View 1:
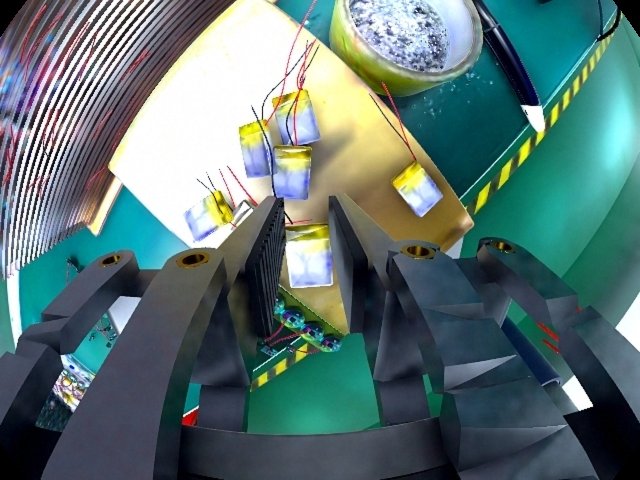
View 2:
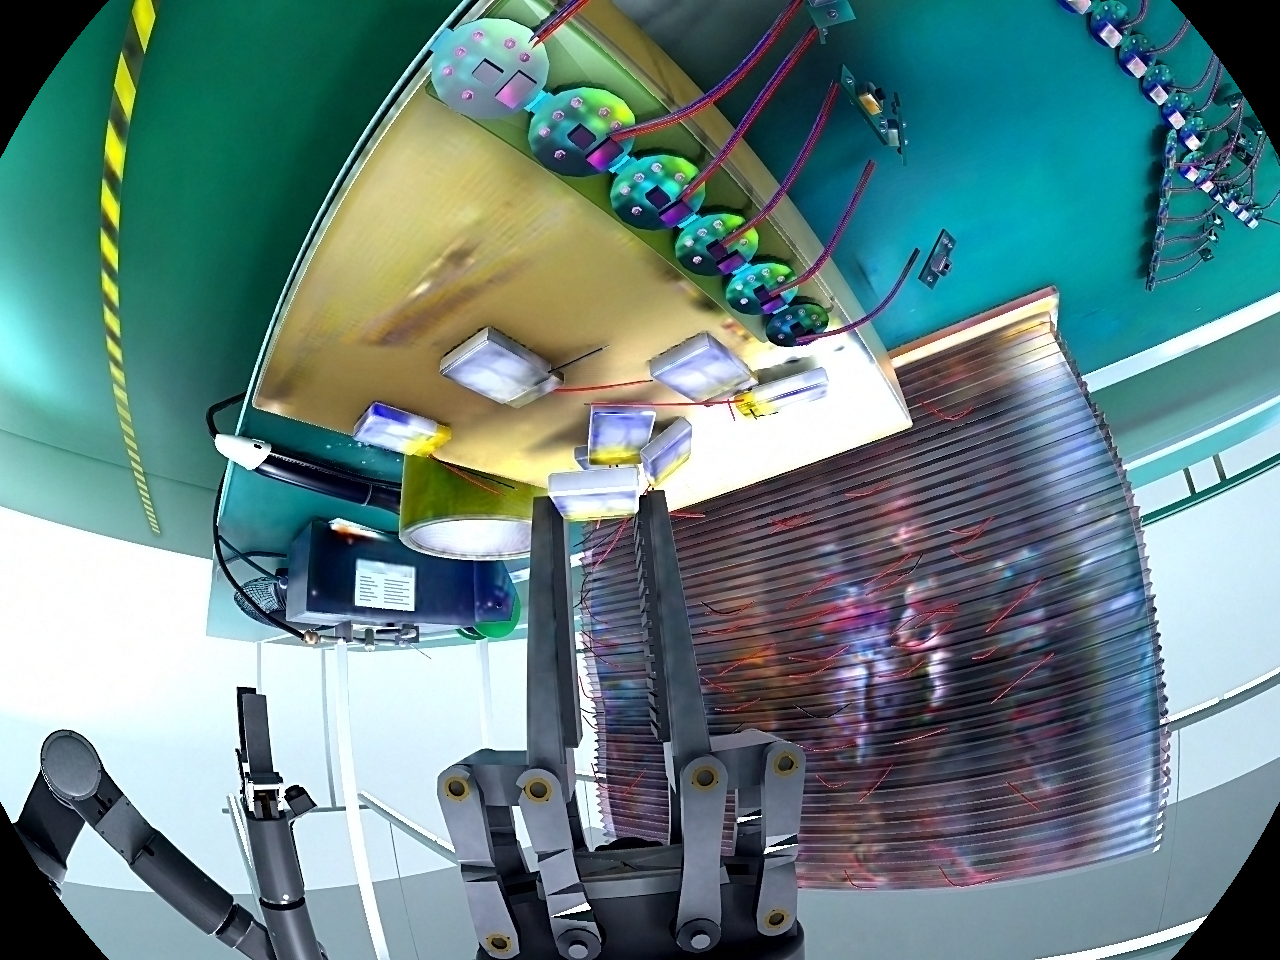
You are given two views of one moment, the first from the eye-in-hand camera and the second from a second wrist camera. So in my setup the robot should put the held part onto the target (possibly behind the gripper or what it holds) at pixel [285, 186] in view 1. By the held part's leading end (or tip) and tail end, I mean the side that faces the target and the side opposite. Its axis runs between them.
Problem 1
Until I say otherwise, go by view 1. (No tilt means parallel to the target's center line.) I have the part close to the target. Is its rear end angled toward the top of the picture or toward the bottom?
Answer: Top
